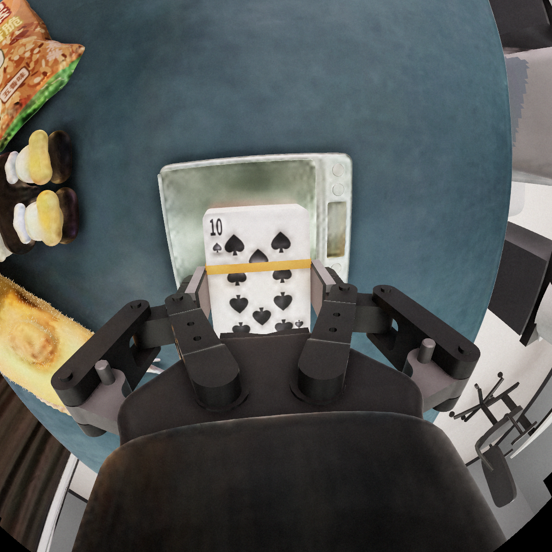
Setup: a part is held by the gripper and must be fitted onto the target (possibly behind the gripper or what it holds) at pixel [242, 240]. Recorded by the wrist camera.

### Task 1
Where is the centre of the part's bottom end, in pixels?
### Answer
[257, 276]
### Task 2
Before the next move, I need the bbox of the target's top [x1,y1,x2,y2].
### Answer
[157, 160, 315, 307]
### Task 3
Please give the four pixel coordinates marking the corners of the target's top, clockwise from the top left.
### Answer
[157, 172], [315, 160], [315, 297], [182, 307]
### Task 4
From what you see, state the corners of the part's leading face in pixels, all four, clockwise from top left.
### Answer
[204, 208], [302, 203], [304, 333], [217, 339]
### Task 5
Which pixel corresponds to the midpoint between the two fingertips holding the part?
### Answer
[259, 280]
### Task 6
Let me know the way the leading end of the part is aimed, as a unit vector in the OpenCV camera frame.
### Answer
[-0.04, -0.16, 0.99]
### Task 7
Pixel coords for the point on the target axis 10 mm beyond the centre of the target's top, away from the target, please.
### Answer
[241, 245]
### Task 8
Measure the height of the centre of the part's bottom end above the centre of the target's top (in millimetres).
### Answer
16.3
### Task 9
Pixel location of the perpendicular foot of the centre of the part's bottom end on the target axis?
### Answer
[241, 249]
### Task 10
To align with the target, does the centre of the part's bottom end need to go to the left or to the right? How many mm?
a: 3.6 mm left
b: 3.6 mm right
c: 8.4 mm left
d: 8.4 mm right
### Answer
c
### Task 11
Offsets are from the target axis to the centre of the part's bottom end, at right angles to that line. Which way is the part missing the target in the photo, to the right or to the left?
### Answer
It's missing it to the right.
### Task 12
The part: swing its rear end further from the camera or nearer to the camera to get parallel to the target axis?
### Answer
further
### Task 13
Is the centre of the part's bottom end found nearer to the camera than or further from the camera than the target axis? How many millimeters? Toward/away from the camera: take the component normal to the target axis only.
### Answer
18.3 mm further
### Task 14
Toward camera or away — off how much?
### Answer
18.3 mm away from the camera.
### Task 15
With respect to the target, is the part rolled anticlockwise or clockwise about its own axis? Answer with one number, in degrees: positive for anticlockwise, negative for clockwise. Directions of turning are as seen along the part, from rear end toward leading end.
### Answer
-1
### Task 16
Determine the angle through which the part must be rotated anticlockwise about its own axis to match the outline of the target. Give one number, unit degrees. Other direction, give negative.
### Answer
1
